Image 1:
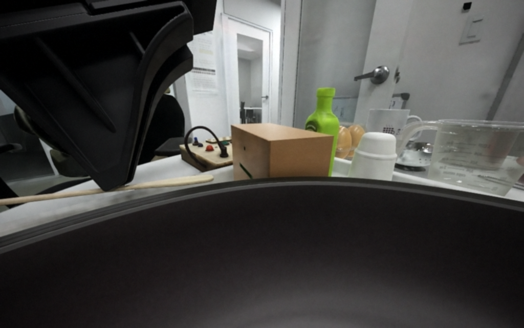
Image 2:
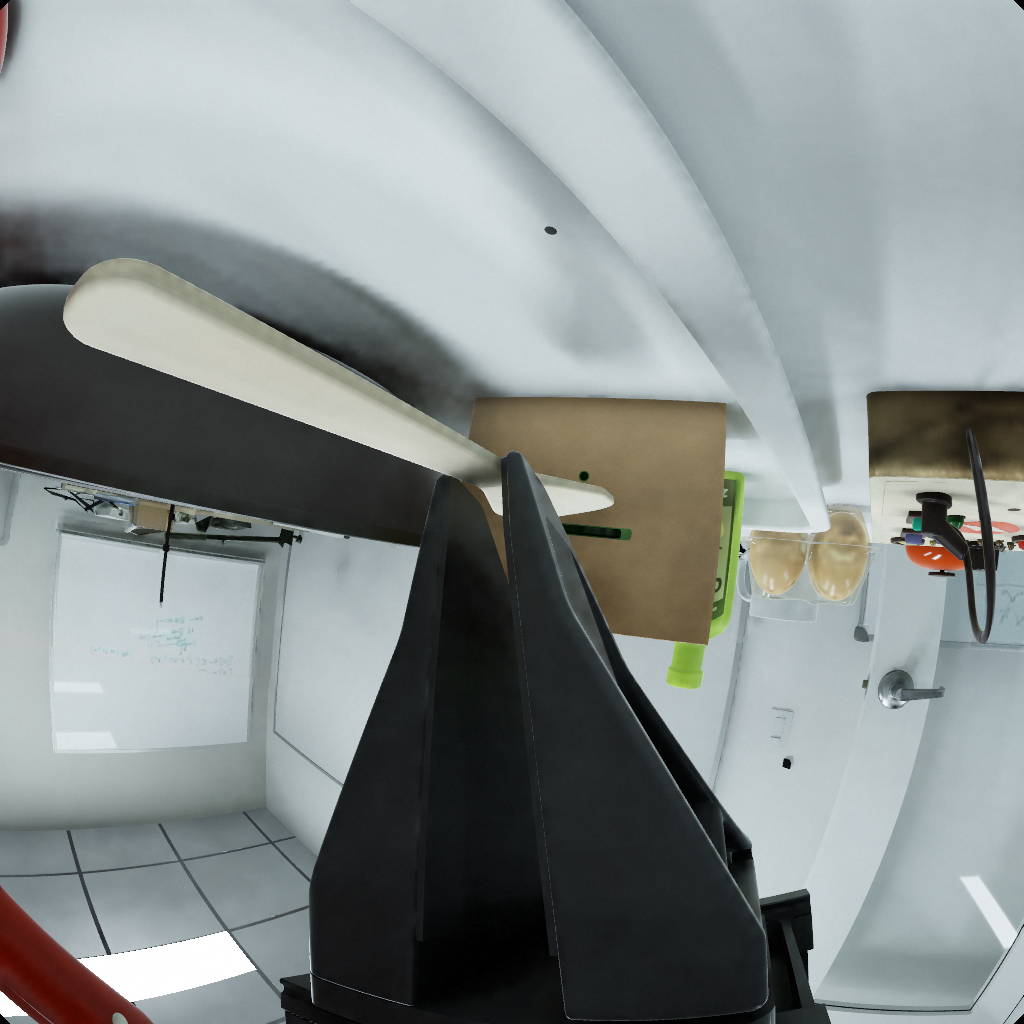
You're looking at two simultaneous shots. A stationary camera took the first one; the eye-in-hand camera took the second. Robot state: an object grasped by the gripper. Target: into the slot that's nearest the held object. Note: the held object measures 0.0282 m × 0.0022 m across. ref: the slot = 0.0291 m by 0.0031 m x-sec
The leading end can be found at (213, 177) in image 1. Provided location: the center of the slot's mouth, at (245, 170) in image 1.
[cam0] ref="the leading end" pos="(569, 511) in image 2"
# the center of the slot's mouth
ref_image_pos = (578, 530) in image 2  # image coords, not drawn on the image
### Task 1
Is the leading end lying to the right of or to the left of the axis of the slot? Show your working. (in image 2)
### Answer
Leading end at (569, 511), slot at (578, 530)
Gap along the axis ≈ 25.7 mm
Pushed straight in, it lands at (588, 521)
Its miss has a component of 9.9 px to the right
Scale that way ≈ 2.91 px/mm
Offset = 9.9 / 2.91 = 3.4 mm
=> right
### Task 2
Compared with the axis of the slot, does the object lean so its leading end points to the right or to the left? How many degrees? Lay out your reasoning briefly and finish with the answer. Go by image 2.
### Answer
Leading end at (569, 511)
50 mm back along its center line: (507, 482)
If it were straight, that would be at (506, 475)
The difference has a component of 1.6 px to the right
At about 4.95 px/mm, that's 1.6 / 4.95 = 0.3 mm
Its back end leans asin(0.3 / 50) = 0° that way
=> 0°
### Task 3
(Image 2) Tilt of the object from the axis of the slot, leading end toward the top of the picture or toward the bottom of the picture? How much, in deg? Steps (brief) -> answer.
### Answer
Leading end at (569, 511)
50 mm back along its center line: (507, 482)
If it were straight, that would be at (506, 475)
The difference has a component of 7.1 px toward the bottom of the picture
At about 5.16 px/mm, that's 7.1 / 5.16 = 1.4 mm
Its back end leans asin(1.4 / 50) = 2° that way, so its leading end points toward the top of the picture
=> 2° up
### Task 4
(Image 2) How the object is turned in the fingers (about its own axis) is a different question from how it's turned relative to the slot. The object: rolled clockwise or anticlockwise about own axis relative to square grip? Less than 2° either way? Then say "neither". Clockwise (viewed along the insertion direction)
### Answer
clockwise
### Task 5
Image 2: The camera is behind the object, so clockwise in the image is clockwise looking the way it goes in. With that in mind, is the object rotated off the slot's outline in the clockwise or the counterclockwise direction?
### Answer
It's rotated off in the counterclockwise direction.
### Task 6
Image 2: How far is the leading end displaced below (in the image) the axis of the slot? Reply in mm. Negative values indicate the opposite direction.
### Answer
-2.7
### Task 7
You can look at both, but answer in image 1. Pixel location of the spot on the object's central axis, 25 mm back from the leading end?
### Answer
(178, 181)
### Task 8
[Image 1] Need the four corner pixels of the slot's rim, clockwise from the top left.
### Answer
(240, 163), (251, 175), (251, 178), (240, 166)
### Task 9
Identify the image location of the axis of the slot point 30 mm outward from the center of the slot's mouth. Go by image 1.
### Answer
(207, 175)
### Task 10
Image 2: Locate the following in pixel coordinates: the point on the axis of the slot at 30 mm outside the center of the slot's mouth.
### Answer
(554, 519)
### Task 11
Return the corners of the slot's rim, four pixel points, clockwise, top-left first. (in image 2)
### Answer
(537, 521), (621, 529), (620, 538), (536, 530)
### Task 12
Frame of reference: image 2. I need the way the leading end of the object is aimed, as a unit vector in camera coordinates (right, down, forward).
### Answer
[0.34, 0.11, 0.93]
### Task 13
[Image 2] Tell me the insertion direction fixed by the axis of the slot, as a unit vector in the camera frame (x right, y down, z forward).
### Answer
[0.35, 0.13, 0.93]
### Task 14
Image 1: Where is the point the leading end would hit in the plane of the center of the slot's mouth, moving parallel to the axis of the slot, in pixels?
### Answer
(244, 172)
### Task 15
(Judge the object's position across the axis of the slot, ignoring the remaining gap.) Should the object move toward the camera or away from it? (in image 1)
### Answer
toward
